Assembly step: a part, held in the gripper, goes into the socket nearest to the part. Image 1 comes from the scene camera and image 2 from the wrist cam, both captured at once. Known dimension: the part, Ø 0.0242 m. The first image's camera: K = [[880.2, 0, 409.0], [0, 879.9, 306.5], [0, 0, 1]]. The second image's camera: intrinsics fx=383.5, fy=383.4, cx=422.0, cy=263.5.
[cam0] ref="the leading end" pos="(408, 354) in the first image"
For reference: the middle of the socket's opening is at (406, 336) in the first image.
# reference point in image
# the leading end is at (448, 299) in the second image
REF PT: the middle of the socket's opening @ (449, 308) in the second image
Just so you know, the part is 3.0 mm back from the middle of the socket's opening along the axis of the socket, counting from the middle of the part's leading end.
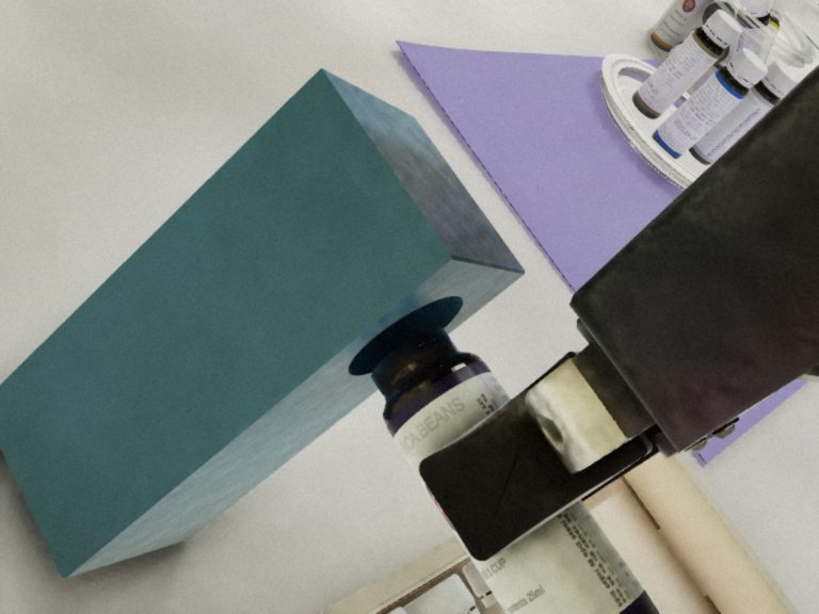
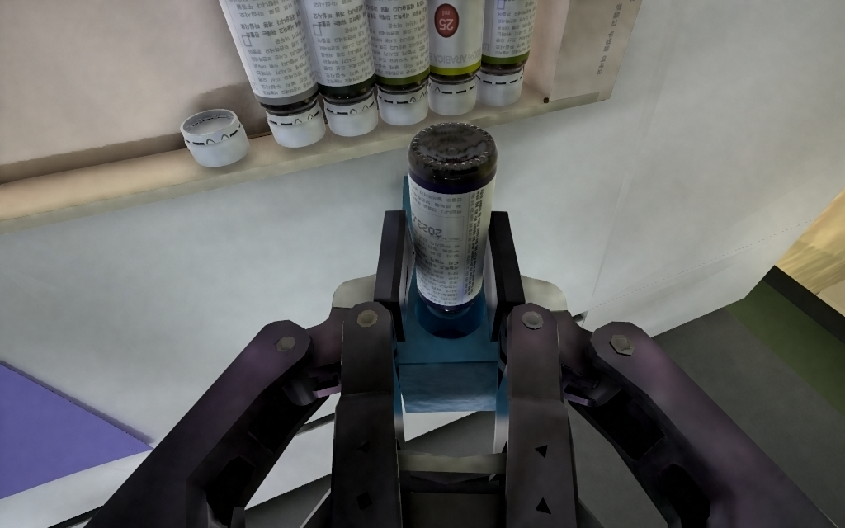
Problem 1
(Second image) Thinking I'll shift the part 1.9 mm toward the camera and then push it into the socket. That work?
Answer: Yes. It's already straight, so go ahead.
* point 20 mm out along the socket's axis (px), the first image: (459, 417)
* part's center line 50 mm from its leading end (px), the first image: (549, 563)
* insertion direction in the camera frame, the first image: [-0.53, -0.80, 0.28]
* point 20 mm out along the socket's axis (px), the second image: (450, 276)
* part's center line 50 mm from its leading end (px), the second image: (451, 202)
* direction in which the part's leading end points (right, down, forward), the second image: [0.04, 0.65, 0.76]
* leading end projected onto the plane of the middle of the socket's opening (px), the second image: (448, 304)
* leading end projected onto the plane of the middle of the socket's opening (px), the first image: (400, 342)

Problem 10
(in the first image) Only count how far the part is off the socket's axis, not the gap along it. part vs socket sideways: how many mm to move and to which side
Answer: 1.7 mm, right
